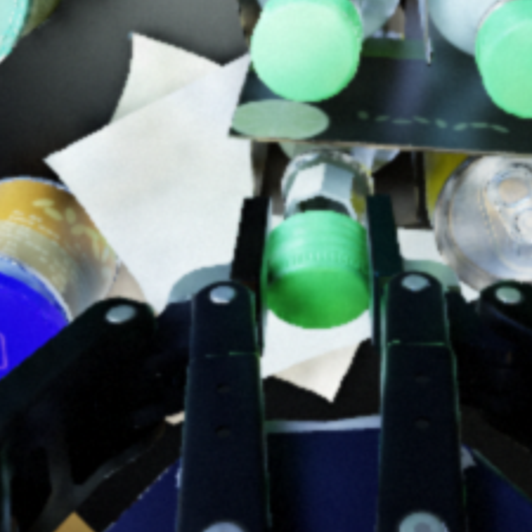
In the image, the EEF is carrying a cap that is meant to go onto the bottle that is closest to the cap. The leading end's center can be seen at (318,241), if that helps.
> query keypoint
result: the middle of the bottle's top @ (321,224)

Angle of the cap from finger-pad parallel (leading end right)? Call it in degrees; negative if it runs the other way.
0
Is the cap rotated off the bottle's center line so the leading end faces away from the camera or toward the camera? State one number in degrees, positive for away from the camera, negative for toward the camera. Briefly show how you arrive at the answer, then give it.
Leading end at (318,241)
10 mm back along its center line: (319,275)
If it were straight, that would be at (314,266)
The difference has a component of 9.1 px away from the camera
At about 3.52 px/mm, that's 9.1 / 3.52 = 2.6 mm
Its rear end leans asin(2.6 / 10) = 15° that way, so its leading end points toward the camera
Final answer: -15
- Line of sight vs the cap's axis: 51°
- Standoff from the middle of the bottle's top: 7.6 mm
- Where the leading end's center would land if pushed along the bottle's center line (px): (321,224)
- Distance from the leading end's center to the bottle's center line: 0.1 mm
